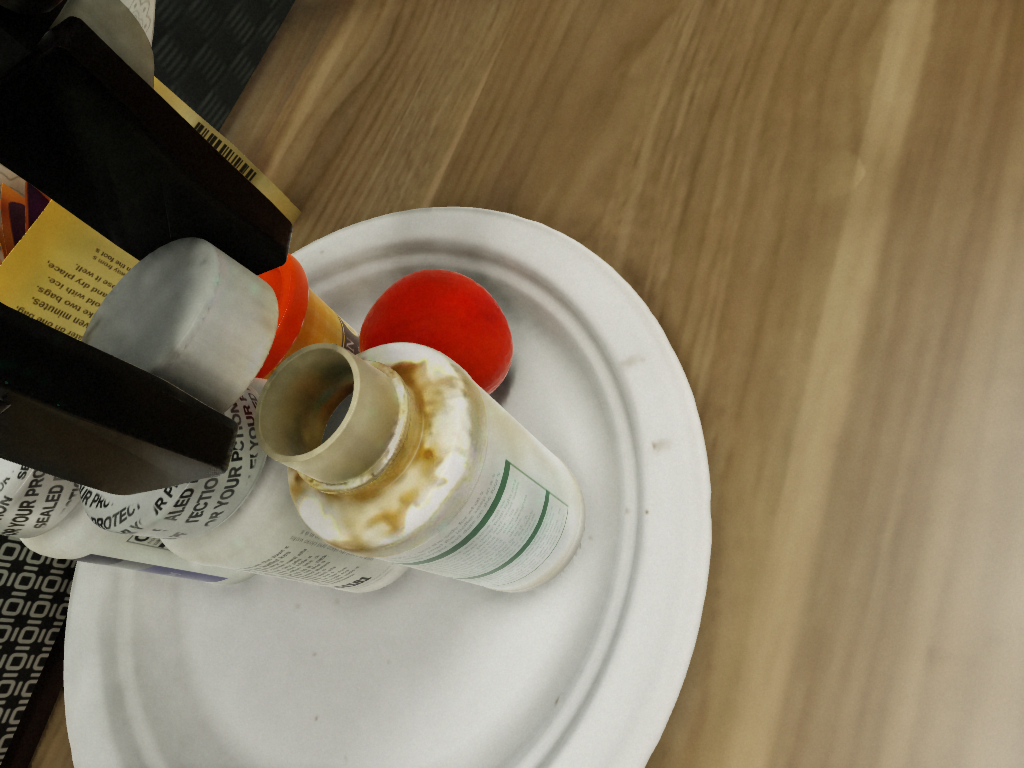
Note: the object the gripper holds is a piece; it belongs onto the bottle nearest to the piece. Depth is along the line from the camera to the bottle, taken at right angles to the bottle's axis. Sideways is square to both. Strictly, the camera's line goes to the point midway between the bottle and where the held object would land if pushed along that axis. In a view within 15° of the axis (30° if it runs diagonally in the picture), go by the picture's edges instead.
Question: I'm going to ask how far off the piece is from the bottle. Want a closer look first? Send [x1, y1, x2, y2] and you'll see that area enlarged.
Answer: [80, 210, 420, 550]
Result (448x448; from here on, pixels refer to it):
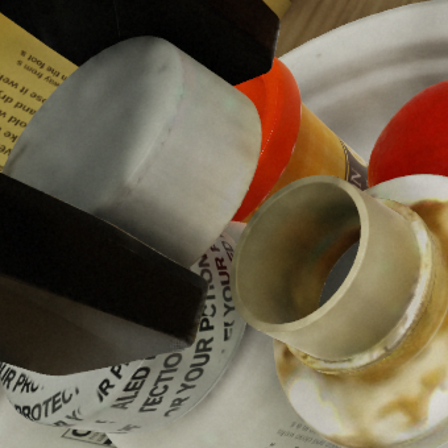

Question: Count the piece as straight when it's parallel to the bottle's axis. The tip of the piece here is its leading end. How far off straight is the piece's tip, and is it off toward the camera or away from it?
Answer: 5°, toward the camera

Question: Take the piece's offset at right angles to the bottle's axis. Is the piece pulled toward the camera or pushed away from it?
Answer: pushed

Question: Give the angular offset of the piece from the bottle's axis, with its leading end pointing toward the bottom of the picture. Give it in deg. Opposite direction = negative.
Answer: 1
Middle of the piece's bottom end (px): (171, 190)
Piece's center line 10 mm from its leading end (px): (91, 144)
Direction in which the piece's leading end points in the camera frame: [0.44, 0.45, 0.78]
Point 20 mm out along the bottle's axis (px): (167, 177)
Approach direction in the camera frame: [0.39, 0.40, 0.83]
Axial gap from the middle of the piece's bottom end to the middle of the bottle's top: 14.9 mm
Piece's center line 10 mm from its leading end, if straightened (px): (94, 148)
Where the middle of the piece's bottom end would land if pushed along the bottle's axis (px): (264, 241)
